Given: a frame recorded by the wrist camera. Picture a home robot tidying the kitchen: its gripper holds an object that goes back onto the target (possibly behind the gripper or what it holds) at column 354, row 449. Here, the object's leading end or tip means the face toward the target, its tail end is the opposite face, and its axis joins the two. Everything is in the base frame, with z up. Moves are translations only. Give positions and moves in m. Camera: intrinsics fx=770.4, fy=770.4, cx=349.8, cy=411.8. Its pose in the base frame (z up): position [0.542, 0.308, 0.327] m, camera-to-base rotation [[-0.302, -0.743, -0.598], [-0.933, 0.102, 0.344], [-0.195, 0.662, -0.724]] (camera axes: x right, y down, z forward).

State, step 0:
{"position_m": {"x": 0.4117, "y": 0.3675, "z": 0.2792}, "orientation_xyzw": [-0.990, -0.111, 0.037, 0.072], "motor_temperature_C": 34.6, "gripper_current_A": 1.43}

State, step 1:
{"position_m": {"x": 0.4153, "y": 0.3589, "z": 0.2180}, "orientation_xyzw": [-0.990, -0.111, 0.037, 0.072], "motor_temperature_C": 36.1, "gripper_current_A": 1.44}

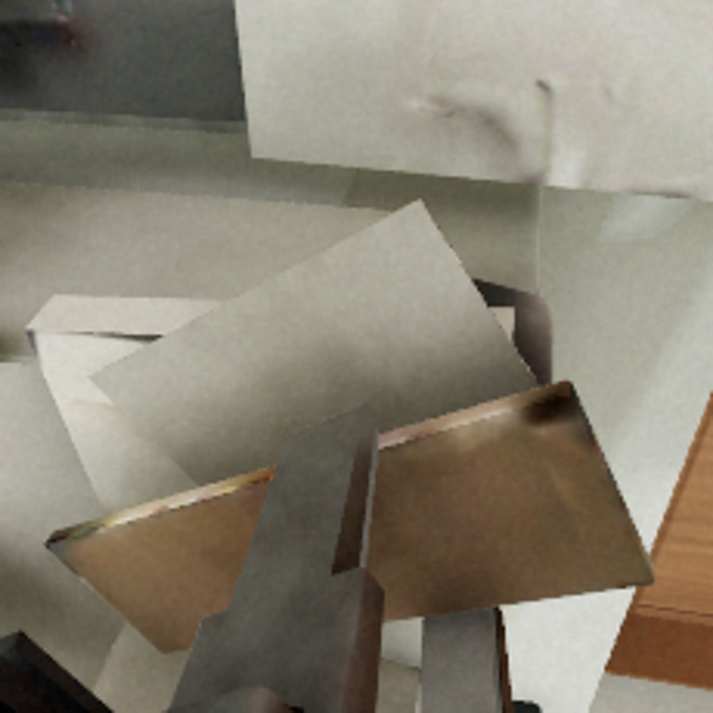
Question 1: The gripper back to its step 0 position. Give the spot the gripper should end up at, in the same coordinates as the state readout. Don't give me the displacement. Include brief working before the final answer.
Now at {"x": 0.4153, "y": 0.3589, "z": 0.2180}
Move by {"x": -0.0036, "y": 0.0086, "z": 0.0612}
x: 0.4153 - 0.0036 = 0.4117
y: 0.3589 + 0.0086 = 0.3675
z: 0.2180 + 0.0612 = 0.2792
Final answer: {"x": 0.4117, "y": 0.3675, "z": 0.2792}
